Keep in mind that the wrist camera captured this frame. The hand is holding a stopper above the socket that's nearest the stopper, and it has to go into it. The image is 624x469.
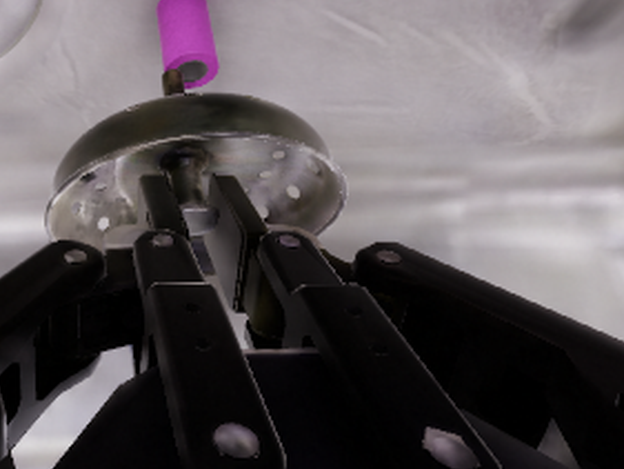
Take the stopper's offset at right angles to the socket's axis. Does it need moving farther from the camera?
Yes.

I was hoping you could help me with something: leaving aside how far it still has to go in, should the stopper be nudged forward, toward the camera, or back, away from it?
back

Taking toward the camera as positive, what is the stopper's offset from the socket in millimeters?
2 mm

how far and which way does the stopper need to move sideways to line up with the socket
6 mm right
